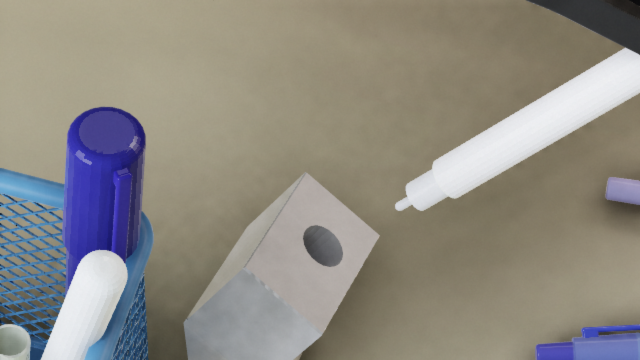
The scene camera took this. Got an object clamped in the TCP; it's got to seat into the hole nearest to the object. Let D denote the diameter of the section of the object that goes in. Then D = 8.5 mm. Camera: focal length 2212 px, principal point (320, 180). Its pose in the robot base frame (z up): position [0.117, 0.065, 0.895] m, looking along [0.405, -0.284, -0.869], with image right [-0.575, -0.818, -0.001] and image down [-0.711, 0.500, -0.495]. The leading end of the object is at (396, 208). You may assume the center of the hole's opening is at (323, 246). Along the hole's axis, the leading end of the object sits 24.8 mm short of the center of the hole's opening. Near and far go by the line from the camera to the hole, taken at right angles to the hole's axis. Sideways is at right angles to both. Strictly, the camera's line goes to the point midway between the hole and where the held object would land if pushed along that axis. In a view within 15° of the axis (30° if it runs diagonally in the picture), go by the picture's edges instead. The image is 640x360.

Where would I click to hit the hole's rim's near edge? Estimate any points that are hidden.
(310, 256)
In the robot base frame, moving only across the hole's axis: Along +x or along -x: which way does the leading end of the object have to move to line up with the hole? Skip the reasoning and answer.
+x
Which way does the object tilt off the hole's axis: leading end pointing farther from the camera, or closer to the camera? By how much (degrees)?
10 degrees closer
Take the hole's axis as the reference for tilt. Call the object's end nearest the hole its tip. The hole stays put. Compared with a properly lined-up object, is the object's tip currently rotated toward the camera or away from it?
The tip is rotated 10° toward the camera.
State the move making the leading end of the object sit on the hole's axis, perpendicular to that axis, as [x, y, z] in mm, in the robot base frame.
[3.6, 5.0, 4.1]
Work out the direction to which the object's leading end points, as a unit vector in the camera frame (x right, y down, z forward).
[-0.74, 0.45, 0.51]
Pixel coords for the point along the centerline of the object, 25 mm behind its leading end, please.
(466, 167)
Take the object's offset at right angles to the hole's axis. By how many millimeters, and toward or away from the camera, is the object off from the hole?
5 mm away from the camera.
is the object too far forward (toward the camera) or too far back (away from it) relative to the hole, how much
too far back, 5 mm
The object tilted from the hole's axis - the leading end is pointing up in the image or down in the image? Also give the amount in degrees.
10 degrees up
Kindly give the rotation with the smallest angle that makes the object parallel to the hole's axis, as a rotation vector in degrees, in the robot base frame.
[-12, 7, 1]
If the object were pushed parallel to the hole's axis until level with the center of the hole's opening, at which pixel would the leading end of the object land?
(345, 253)
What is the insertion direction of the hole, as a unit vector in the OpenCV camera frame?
[-0.55, 0.52, 0.65]
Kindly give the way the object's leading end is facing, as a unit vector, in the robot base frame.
[0.31, 0.68, -0.66]
